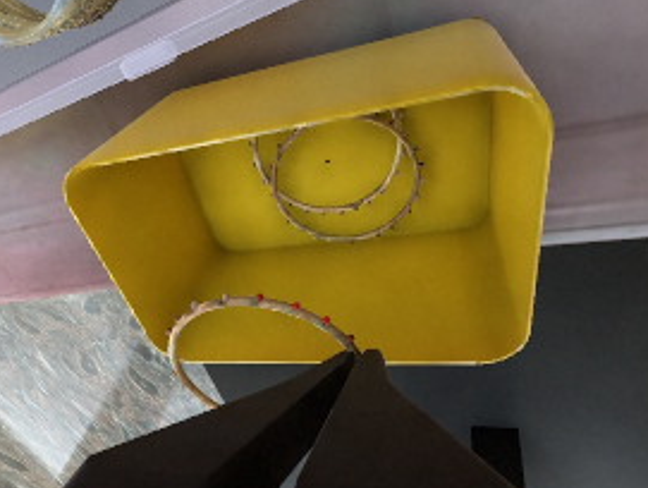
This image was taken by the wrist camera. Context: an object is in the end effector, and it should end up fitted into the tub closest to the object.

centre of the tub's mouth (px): (287, 267)
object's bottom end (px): (266, 370)
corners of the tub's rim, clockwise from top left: (54, 173), (552, 74), (520, 361), (163, 359)
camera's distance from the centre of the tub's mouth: 14.4 cm
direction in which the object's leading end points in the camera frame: [0.27, -0.71, 0.64]
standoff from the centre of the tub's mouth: 30 mm
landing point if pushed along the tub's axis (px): (289, 298)
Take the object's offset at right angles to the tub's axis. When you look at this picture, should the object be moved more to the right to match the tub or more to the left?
left
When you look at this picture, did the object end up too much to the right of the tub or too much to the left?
right
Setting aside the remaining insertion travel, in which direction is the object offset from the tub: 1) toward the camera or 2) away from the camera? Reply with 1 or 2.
2
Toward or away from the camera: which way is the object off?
Away from the camera
